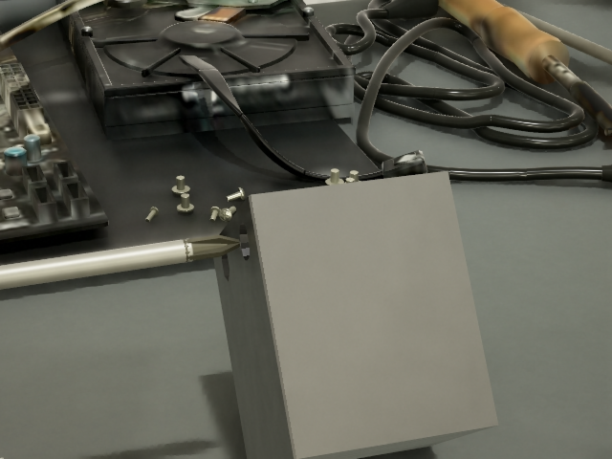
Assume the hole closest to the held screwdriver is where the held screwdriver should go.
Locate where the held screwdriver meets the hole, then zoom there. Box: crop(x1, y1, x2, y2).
crop(140, 160, 310, 330)
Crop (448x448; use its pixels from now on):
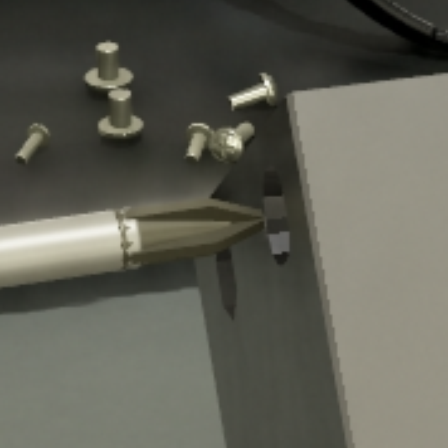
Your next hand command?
It's lined up and straight, so guide it straight in.
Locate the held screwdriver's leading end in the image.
[262, 219]
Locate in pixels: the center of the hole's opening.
[276, 216]
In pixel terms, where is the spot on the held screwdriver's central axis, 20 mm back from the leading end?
[51, 250]
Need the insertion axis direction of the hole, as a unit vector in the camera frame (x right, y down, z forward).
[0.96, -0.12, 0.25]
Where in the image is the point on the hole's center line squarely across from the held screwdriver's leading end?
[262, 218]
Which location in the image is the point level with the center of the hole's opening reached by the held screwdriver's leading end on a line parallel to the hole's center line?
[276, 217]
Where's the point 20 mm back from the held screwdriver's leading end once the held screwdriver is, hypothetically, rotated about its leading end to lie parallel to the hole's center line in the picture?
[51, 246]
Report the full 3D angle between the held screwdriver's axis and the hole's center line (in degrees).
1 deg
